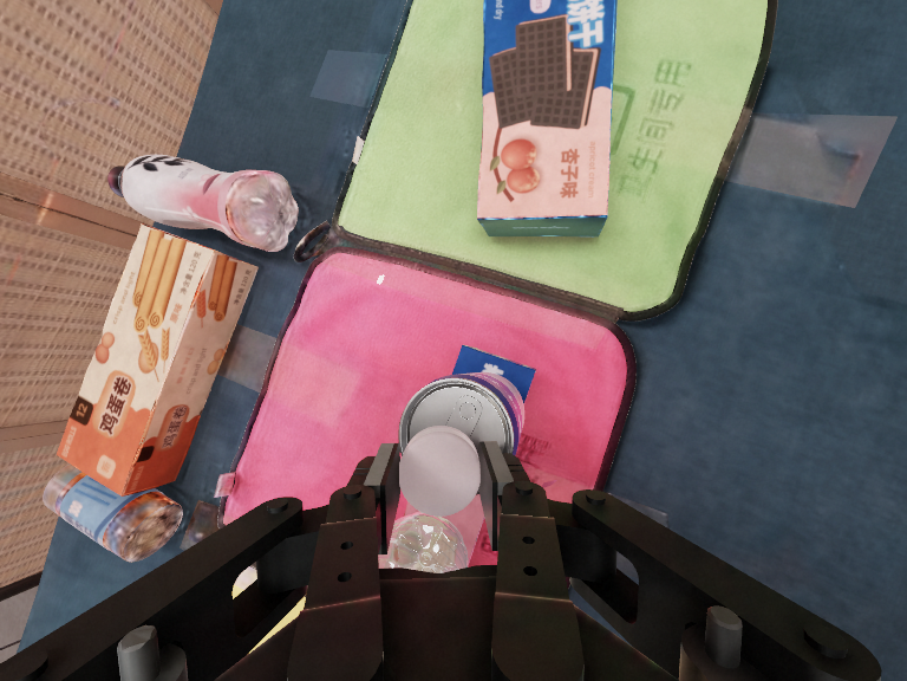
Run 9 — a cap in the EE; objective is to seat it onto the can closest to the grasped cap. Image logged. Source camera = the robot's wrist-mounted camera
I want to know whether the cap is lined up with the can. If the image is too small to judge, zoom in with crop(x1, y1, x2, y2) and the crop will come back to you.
crop(310, 400, 550, 640)
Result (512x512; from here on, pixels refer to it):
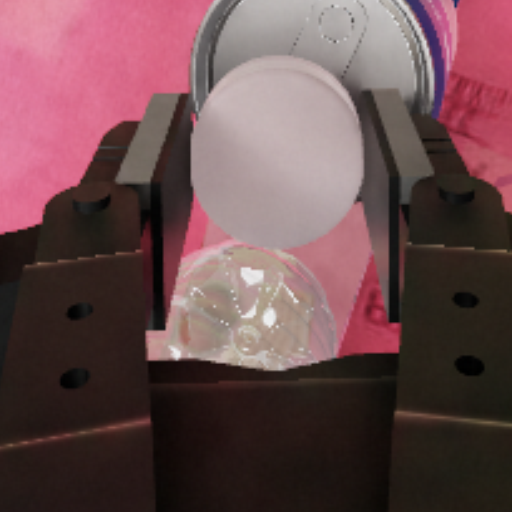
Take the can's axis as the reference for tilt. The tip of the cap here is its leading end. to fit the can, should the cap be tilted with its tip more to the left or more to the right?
right
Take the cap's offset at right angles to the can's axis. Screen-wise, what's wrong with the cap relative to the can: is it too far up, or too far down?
It's too far down on the screen.
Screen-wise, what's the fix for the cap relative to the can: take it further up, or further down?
Take it further up on the screen.
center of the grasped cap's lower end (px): (278, 138)
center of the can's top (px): (309, 78)
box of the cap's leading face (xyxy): [197, 55, 360, 221]
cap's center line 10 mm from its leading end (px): (277, 152)
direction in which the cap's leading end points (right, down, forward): [-0.01, 0.05, 1.00]
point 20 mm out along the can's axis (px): (286, 97)
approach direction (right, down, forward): [0.22, 0.07, 0.97]
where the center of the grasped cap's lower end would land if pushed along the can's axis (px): (287, 130)
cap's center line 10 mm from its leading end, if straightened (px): (265, 151)
